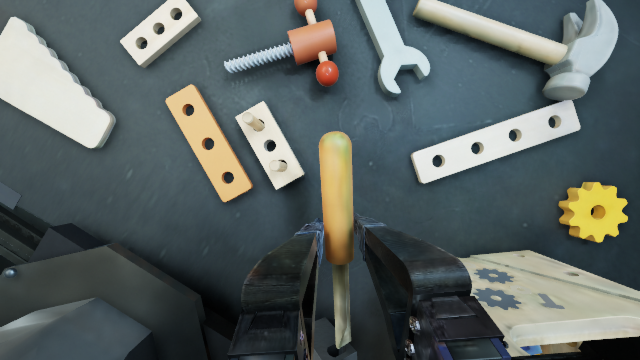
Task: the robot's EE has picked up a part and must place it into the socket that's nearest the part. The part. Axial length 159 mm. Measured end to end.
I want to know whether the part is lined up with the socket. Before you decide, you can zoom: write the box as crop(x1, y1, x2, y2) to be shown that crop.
crop(280, 250, 390, 360)
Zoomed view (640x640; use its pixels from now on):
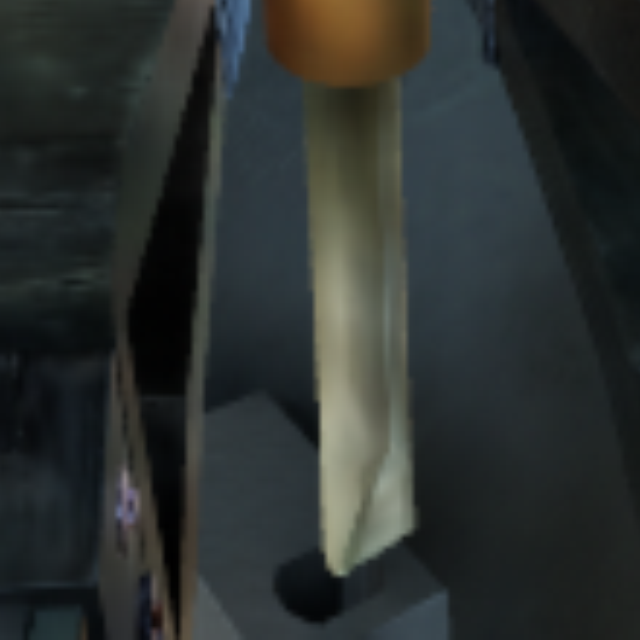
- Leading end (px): [370, 546]
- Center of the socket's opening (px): [330, 578]
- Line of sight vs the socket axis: 50°
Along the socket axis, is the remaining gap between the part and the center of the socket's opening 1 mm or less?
No
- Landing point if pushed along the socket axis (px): [372, 605]
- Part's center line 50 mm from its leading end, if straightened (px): [355, 171]
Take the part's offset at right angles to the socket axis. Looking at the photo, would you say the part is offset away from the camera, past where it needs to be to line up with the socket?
No
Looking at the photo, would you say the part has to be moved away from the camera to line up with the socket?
Yes
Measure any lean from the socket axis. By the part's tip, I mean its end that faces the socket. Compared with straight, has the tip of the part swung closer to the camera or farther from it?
farther
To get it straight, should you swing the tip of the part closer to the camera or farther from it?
closer
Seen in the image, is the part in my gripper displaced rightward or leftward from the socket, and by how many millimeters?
Rightward, 5 mm
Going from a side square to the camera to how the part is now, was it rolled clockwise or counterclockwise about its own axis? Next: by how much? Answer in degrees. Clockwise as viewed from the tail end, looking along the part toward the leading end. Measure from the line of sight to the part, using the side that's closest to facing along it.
Counterclockwise, 33°
